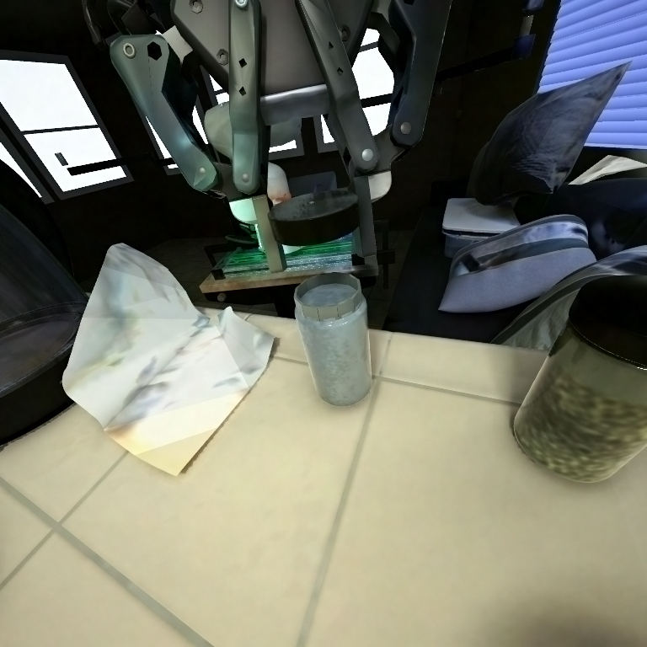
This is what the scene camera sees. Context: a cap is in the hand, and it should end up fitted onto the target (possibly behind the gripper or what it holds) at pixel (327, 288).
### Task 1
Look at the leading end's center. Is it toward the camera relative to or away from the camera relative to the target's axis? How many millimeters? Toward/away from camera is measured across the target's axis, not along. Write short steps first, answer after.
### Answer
Leading end at [316, 228], target at [327, 288]
Gap along the axis ≈ 31.4 mm
Pushed straight on, it lands at [325, 282]
Its miss has a component of 6.1 px away from the camera
Scale that way ≈ 0.86 px/mm
Offset = 6.1 / 0.86 = 7.1 mm
Answer: away, 7.1 mm
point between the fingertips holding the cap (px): [323, 266]
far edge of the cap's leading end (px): [314, 215]
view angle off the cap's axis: 72°
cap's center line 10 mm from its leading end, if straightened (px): [312, 207]
